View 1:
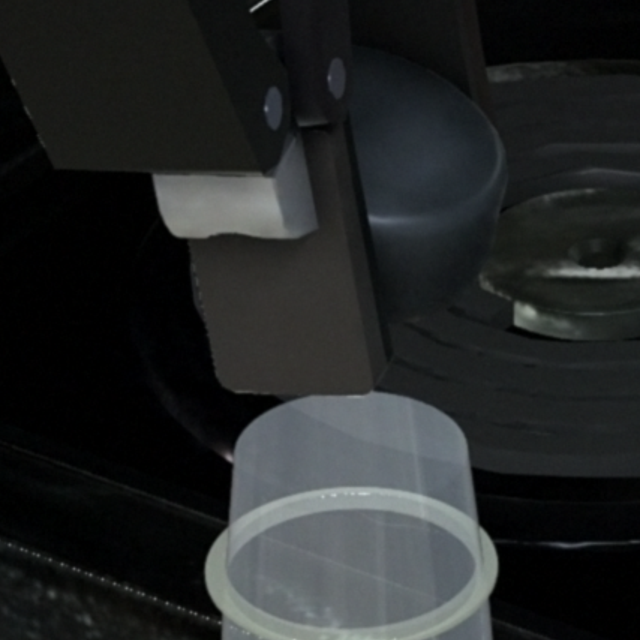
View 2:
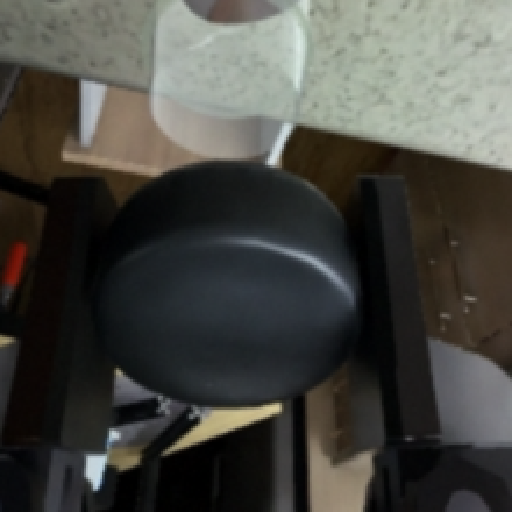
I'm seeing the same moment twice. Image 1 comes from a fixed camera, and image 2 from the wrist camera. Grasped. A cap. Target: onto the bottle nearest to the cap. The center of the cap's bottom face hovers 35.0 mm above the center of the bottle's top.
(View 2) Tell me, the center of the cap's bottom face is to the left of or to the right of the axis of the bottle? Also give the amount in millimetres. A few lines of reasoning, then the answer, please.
Leading end at (230, 260), bottle at (224, 110)
Gap along the axis ≈ 35.0 mm
Pushed straight on, it lands at (238, 112)
Its miss has a component of 14.4 px to the right
Scale that way ≈ 4.91 px/mm
Offset = 14.4 / 4.91 = 2.9 mm
Final answer: right, 2.9 mm
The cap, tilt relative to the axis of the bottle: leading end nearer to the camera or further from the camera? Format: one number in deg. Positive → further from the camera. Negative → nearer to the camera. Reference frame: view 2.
17
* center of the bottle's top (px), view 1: (350, 448)
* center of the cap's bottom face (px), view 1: (333, 227)
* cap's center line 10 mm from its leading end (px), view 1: (352, 165)
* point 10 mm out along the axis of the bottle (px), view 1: (348, 383)
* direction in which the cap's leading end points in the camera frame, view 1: [-0.25, 0.74, 0.62]
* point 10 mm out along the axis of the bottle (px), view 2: (221, 147)
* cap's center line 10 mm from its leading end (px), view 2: (228, 305)
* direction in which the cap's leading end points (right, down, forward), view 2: [-0.01, -0.60, 0.80]
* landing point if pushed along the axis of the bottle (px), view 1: (341, 459)
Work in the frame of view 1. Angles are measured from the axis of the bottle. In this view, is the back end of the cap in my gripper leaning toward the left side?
No
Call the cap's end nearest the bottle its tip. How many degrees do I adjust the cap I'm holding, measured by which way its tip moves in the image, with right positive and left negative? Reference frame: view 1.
16°
